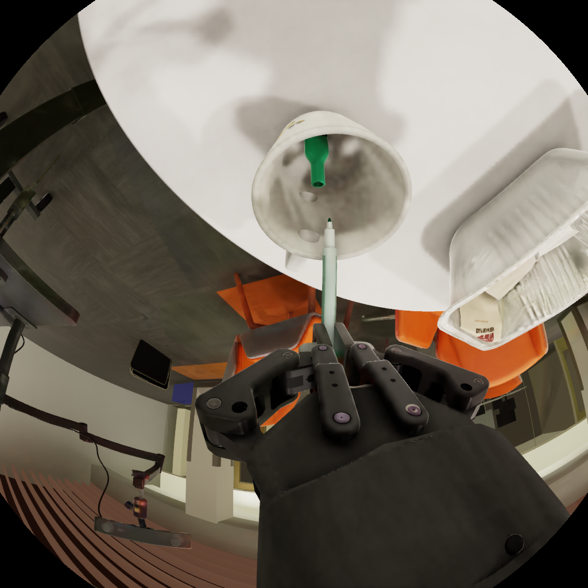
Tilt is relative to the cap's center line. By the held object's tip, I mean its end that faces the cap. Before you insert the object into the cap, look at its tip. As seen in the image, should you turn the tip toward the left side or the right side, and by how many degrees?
The left side, 1.8 degrees
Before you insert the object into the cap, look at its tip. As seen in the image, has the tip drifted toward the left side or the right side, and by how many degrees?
The right side, 1.8 degrees
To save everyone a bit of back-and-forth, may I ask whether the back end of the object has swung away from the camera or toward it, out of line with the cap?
Away
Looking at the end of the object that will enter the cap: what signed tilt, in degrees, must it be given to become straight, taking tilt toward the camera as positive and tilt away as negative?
-8.3°
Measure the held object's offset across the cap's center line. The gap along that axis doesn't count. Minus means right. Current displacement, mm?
-6.7 mm
